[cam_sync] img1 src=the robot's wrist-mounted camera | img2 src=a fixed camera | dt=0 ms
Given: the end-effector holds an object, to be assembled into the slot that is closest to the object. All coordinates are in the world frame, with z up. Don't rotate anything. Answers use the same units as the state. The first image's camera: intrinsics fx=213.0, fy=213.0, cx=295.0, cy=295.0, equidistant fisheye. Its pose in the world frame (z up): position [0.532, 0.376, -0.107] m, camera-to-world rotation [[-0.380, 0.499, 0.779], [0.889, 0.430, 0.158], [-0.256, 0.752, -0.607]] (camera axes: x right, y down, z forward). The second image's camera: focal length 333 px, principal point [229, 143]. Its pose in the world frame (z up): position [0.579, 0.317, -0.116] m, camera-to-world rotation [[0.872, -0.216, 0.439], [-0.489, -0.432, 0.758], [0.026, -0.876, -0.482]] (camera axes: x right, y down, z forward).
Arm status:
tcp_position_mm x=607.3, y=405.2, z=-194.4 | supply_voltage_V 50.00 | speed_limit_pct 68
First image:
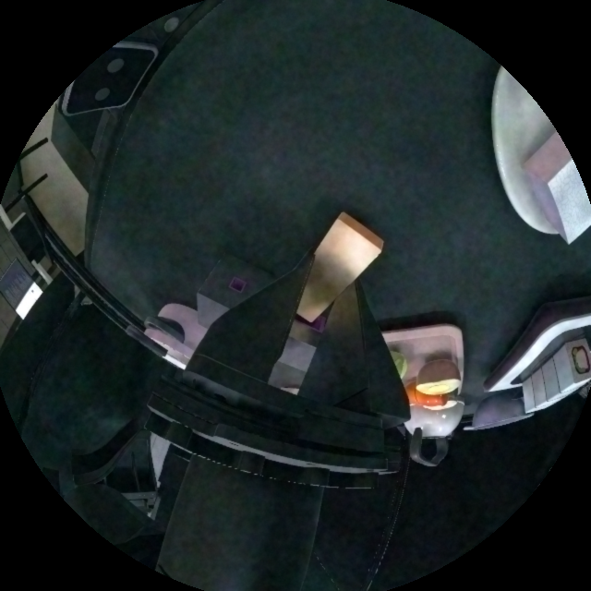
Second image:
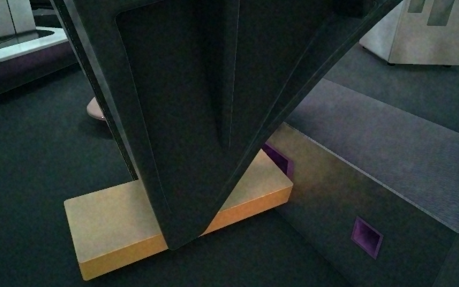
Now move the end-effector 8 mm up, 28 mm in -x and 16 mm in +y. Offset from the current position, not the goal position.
x=-28.0, y=16.0, z=8.0
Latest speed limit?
68%
